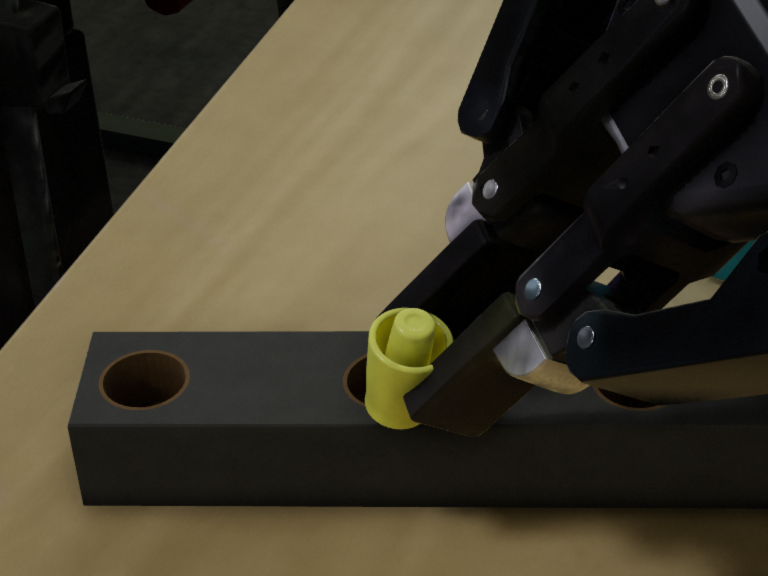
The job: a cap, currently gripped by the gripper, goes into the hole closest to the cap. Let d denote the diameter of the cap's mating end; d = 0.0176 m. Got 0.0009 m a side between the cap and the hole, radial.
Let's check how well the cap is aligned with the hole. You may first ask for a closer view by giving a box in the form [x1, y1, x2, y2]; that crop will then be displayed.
[260, 270, 550, 560]
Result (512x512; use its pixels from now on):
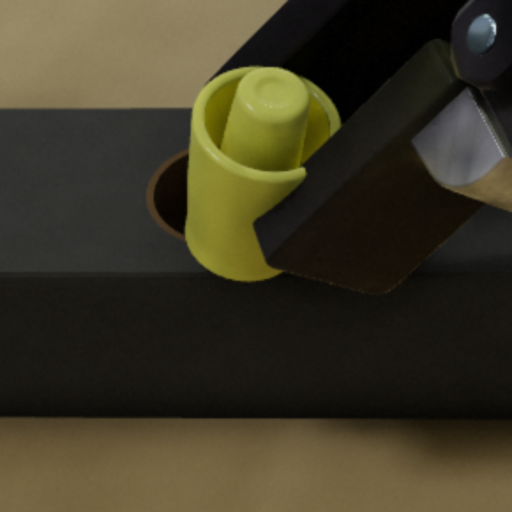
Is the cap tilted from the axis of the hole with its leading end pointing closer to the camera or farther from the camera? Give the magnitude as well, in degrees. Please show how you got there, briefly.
Leading end at (242, 235)
20 mm back along its center line: (264, 134)
If it were straight, that would be at (236, 115)
The difference has a component of 17.6 px closer to the camera
At about 5.22 px/mm, that's 17.6 / 5.22 = 3.4 mm
Its top leans asin(3.4 / 20) = 10° that way, so its leading end points farther from the camera
So: Farther, 10°
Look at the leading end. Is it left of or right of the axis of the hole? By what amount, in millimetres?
Right, 1.6 mm
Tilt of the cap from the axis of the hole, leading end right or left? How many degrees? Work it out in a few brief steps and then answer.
Leading end at (242, 235)
20 mm back along its center line: (264, 134)
If it were straight, that would be at (236, 115)
The difference has a component of 27.5 px right
At about 8.11 px/mm, that's 27.5 / 8.11 = 3.4 mm
Its top leans asin(3.4 / 20) = 10° that way, so its leading end points left
So: Left, 10°
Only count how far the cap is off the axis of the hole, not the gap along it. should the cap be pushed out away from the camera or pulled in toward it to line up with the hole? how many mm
pushed out away from the camera, 13.4 mm
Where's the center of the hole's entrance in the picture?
(227, 193)
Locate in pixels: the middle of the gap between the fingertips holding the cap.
(293, 195)
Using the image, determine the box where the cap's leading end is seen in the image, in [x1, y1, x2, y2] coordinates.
[185, 190, 299, 281]
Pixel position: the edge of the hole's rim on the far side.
(225, 145)
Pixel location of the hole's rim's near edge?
(229, 243)
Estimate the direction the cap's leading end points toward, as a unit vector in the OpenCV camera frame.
[-0.13, 0.66, 0.73]
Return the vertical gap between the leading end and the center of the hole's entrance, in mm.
4.4 mm
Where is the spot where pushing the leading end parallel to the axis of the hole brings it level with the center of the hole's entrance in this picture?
(243, 261)
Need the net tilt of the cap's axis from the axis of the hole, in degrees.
14°
